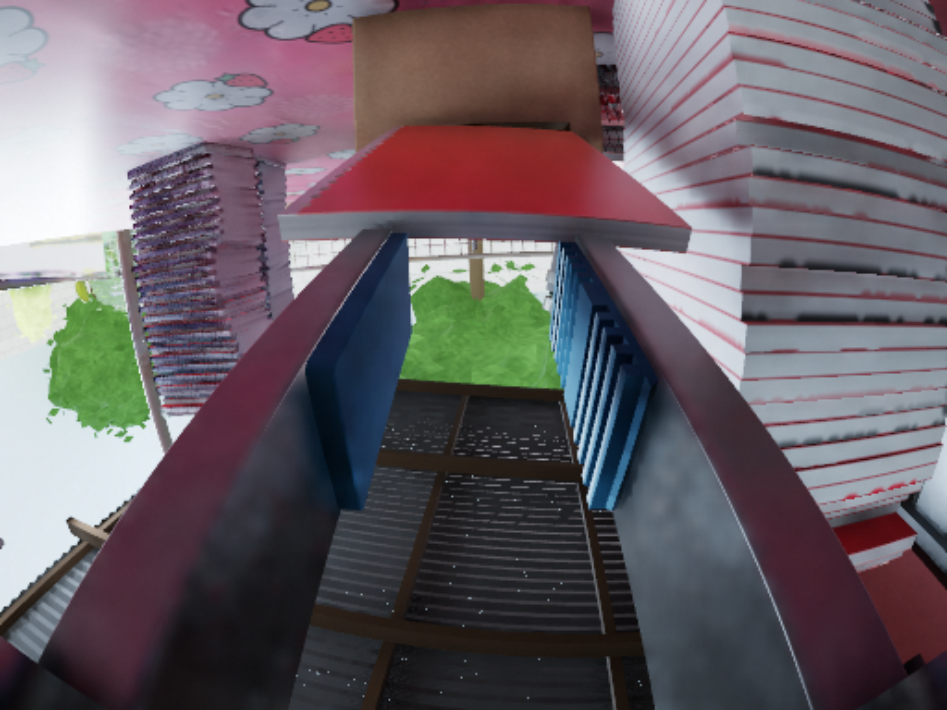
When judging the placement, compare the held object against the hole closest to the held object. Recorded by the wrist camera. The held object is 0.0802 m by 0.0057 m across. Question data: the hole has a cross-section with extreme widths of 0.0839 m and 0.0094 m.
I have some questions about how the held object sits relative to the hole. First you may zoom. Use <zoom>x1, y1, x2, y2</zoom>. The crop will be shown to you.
<zoom>360, 0, 730, 370</zoom>
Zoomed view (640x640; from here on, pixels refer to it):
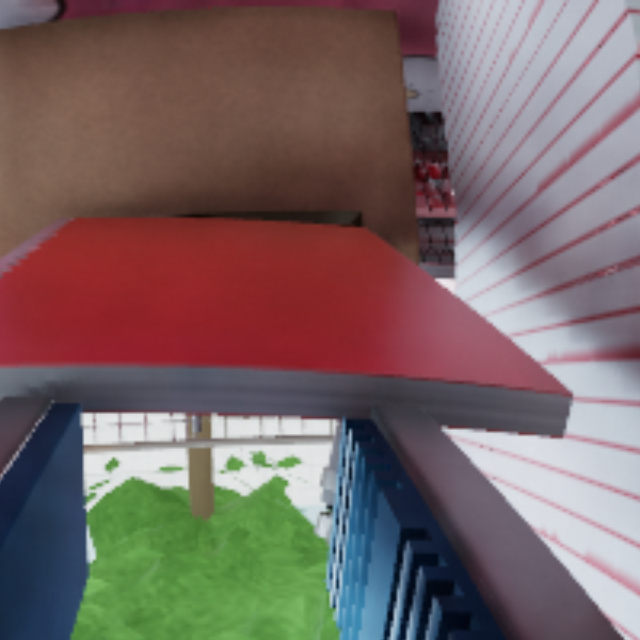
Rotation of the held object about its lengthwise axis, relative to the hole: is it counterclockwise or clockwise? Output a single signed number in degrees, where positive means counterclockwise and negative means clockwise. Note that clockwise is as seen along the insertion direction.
-5
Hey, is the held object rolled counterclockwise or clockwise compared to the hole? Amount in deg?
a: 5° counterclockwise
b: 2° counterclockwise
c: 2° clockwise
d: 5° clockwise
d
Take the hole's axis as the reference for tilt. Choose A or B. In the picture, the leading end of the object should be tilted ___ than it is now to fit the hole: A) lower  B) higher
A
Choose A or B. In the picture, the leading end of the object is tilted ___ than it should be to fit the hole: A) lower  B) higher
B
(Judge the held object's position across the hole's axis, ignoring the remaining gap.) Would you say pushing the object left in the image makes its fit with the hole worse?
No
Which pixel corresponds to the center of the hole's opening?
(205, 229)
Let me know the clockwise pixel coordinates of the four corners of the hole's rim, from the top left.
(47, 226), (362, 210), (364, 244), (49, 259)
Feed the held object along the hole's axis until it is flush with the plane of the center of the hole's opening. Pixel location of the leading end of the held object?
(211, 231)
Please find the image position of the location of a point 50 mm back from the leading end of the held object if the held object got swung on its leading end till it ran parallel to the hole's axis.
(214, 177)
